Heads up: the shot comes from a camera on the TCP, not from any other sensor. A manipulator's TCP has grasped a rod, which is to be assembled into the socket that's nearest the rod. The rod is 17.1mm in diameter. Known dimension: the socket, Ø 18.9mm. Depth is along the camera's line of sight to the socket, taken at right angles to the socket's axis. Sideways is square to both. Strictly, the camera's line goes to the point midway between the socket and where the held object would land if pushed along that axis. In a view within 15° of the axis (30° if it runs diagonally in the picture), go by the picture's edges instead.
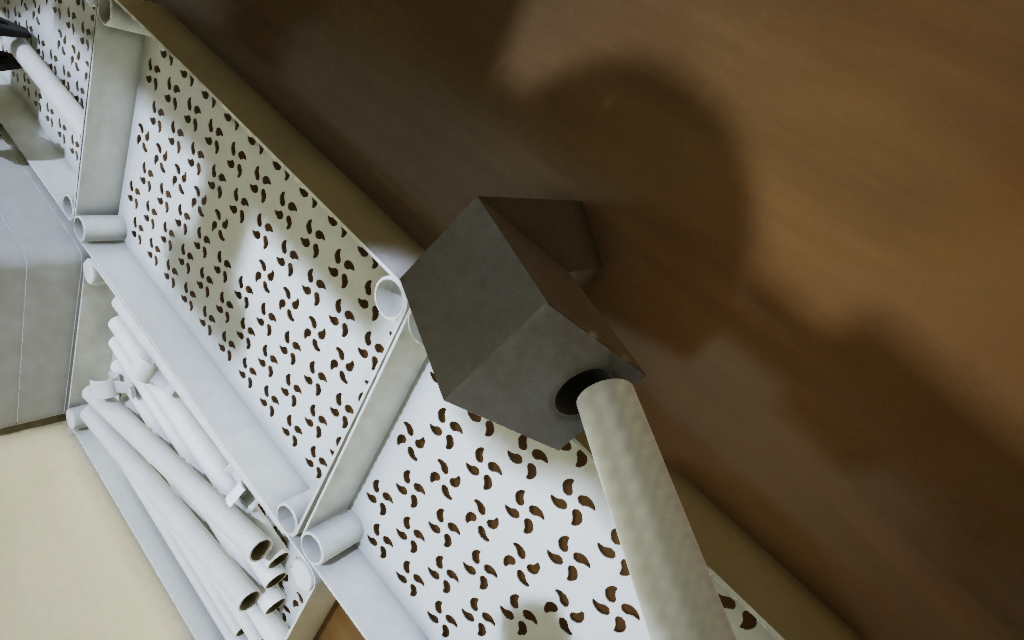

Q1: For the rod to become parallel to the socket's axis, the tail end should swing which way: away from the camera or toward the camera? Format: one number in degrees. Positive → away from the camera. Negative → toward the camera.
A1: -2

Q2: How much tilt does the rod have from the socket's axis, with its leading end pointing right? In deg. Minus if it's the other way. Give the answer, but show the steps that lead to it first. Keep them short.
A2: Leading end at [605, 396]
50 mm back along its center line: [669, 575]
If it were straight, that would be at [708, 555]
The difference has a component of 44.1 px left
At about 4.4 px/mm, that's 44.1 / 4.4 = 10.0 mm
Its tail end leans asin(10.0 / 50) = 12° that way, so its leading end points right
=> 12

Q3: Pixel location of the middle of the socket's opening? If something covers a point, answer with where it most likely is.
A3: [584, 392]

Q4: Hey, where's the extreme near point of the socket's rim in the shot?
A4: [573, 376]

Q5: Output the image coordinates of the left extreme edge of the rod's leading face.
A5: [577, 407]

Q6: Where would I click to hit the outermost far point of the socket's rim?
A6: [594, 407]

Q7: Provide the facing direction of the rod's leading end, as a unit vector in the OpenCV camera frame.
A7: [-0.18, -0.73, 0.66]

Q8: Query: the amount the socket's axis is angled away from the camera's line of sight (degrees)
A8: 55 degrees

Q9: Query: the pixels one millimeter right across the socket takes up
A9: 3.4

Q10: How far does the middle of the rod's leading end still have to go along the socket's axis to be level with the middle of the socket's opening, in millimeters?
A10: 4.8 mm

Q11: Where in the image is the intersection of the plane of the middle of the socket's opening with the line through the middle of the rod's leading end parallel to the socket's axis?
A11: [597, 385]

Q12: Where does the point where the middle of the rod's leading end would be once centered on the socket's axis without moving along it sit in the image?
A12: [591, 404]
